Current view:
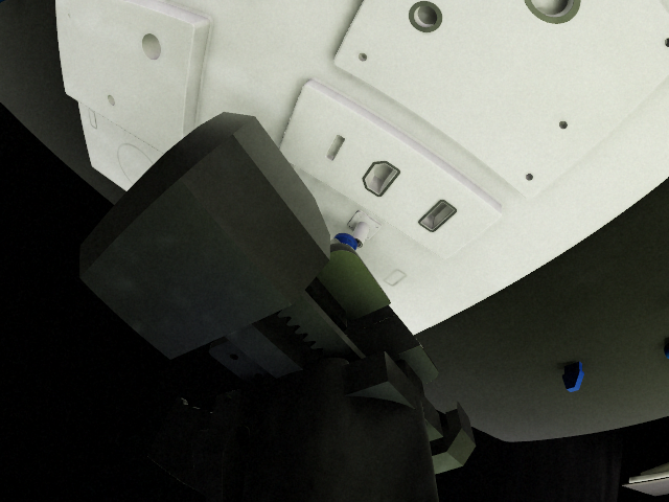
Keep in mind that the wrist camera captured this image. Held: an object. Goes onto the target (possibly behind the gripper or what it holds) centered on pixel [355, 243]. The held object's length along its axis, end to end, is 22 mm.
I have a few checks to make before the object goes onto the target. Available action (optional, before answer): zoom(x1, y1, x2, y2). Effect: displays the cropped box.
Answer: zoom(280, 160, 390, 270)
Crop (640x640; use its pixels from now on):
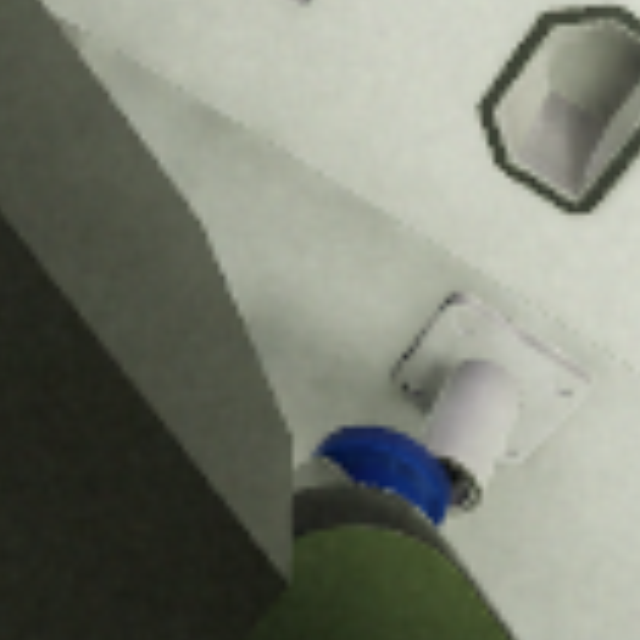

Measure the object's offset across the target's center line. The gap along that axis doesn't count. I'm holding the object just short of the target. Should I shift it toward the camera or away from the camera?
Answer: I should shift it away from the camera.

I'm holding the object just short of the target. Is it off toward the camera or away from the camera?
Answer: It's off toward the camera.

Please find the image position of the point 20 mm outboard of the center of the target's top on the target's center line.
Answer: (372, 633)

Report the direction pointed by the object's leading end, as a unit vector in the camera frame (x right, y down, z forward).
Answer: [0.32, -0.68, 0.66]

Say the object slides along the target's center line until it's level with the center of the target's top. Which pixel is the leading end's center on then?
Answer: (402, 437)

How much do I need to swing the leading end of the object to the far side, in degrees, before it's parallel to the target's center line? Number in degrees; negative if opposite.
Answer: -4.1

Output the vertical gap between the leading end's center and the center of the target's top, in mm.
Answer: 5.7 mm

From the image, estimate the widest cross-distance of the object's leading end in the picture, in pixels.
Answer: 146 px

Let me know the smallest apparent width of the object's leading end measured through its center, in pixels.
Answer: 100 px

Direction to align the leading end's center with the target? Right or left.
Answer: right

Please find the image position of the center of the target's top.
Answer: (440, 487)

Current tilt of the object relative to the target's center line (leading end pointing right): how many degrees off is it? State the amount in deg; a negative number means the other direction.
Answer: -1.3

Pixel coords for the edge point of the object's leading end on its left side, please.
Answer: (316, 447)

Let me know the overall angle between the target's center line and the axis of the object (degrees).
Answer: 4.3°
